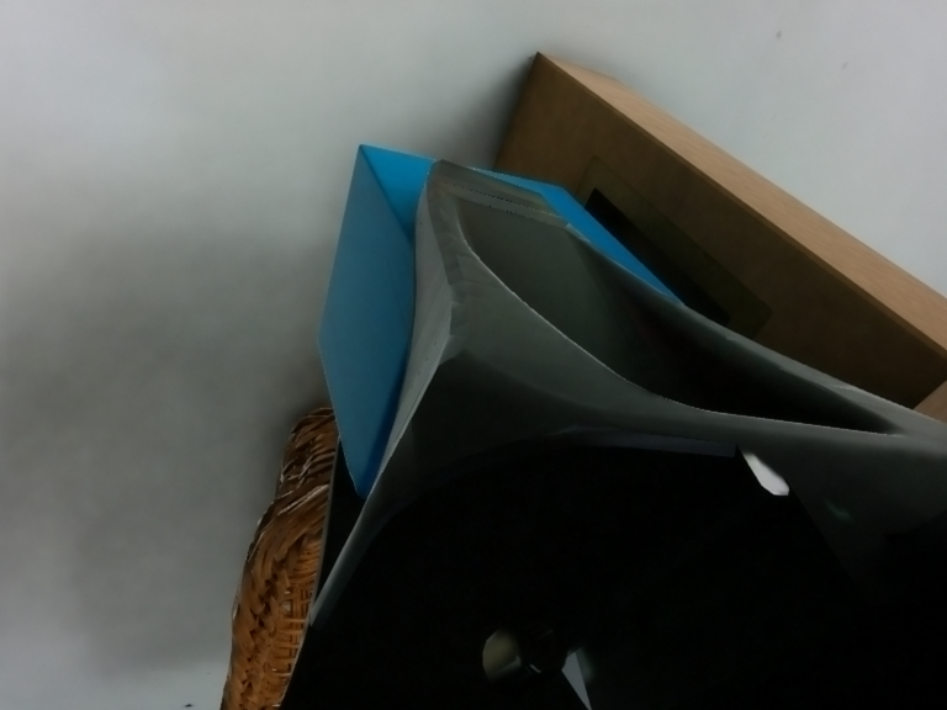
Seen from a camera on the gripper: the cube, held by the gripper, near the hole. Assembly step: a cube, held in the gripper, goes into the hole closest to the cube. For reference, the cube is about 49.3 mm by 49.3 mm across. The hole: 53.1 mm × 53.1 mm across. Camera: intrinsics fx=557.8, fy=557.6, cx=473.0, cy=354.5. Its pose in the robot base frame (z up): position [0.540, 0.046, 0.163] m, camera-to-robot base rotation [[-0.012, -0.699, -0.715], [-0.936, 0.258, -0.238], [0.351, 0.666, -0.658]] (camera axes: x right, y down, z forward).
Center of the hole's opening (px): [597, 334]
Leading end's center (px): [566, 332]
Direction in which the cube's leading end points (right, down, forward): [0.88, 0.04, 0.47]
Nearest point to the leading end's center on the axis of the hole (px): [554, 332]
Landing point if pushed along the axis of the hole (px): [611, 334]
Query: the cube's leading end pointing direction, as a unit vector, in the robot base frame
[-0.37, -0.93, 0.03]
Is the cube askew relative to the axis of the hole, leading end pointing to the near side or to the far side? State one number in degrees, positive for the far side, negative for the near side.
-1
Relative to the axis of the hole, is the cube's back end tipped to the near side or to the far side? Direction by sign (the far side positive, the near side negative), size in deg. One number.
1
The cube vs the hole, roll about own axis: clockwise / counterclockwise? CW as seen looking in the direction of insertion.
Counterclockwise
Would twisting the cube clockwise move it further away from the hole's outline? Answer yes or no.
No
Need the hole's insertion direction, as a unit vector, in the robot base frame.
[-0.37, -0.93, 0.00]
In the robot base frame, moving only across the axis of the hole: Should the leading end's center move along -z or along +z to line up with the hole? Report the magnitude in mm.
-z, 3.7 mm
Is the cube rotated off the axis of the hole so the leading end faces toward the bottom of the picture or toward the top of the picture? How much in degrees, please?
Down, 1°
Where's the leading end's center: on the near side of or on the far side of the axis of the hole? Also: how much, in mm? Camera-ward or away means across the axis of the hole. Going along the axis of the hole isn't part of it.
Near side, 4.8 mm
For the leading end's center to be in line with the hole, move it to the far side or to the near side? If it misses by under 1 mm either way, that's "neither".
Far side
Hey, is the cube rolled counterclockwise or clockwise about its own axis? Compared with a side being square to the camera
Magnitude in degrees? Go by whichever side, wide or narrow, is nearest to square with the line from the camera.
Clockwise, 35°
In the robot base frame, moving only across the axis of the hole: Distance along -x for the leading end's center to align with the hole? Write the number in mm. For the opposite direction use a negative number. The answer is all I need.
2.8
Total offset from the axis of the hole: 4.8 mm
